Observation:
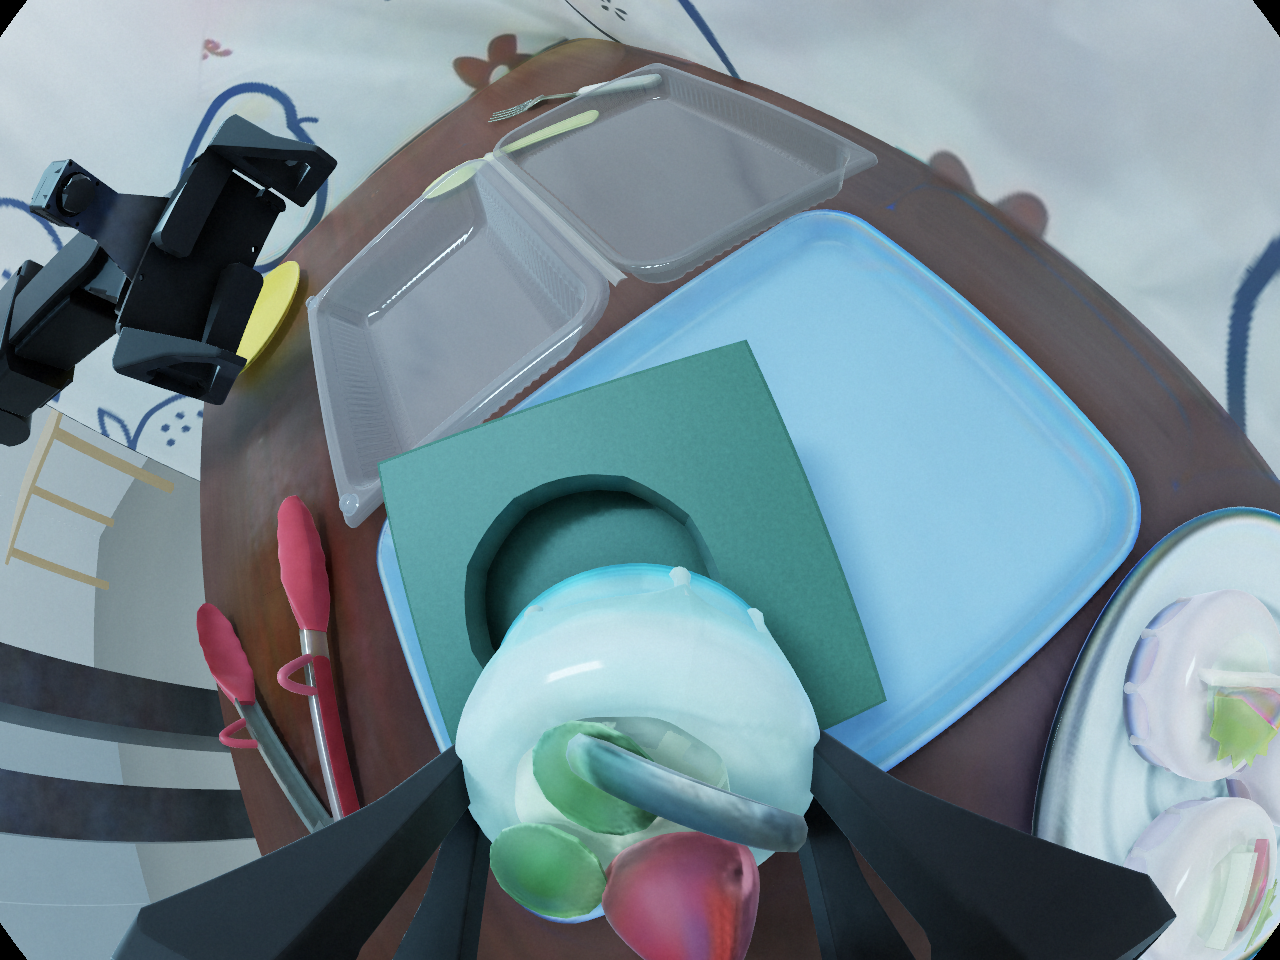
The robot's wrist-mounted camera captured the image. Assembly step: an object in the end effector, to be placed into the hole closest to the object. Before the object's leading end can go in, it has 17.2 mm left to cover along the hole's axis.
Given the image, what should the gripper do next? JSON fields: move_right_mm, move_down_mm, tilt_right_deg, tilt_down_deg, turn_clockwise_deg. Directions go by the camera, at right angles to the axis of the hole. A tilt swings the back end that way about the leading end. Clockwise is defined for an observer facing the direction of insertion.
{"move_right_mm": -12.9, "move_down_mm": -22.6, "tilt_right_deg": -1, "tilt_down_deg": -23, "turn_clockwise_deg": 0}
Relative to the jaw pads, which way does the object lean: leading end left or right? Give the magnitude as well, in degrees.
Right, 1°
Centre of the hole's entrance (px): (589,602)
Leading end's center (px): (638,699)
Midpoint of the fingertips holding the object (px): (638,752)
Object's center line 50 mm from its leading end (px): (638,870)
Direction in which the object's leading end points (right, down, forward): [0.00, -0.17, 0.99]
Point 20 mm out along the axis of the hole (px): (580,600)
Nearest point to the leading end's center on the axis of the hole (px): (581,601)
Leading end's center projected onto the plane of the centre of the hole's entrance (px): (639,688)
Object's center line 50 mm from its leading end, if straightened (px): (632,759)
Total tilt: 23°
